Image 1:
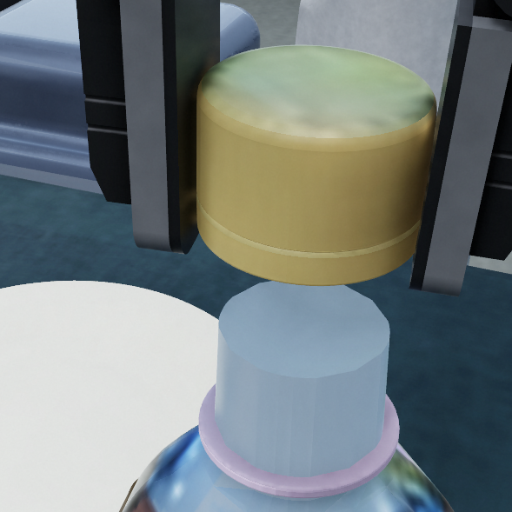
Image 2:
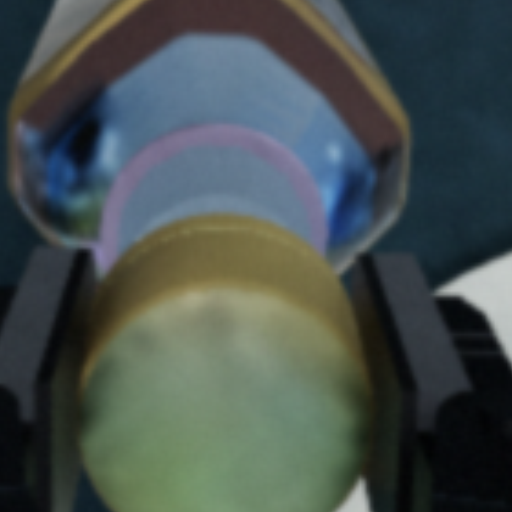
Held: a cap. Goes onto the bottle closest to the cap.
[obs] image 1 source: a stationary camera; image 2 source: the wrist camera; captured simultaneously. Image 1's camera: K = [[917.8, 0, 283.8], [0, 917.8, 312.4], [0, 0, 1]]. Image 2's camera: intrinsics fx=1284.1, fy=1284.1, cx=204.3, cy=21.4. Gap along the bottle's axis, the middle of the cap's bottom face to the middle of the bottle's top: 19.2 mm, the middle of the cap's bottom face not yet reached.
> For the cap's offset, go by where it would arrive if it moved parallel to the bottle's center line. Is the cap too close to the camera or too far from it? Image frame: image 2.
Too close

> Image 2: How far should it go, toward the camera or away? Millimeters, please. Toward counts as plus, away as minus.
-2.1 mm

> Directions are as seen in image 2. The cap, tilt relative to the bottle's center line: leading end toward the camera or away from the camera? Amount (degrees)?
Away, 1.0°
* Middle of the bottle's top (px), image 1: (304, 324)
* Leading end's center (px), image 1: (309, 224)
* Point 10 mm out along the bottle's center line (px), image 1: (307, 270)
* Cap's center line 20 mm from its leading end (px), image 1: (318, 92)
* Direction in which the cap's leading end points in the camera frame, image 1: [-0.05, 0.81, 0.59]
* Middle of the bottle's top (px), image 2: (217, 289)
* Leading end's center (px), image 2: (221, 339)
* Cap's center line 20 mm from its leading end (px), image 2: (223, 422)
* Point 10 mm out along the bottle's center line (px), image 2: (219, 322)
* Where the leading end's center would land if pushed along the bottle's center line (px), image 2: (218, 275)
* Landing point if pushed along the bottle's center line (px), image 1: (301, 331)

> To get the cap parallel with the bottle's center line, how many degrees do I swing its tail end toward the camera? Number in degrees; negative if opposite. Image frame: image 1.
-1.0

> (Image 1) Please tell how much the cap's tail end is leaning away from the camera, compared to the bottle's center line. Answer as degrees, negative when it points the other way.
-1.0
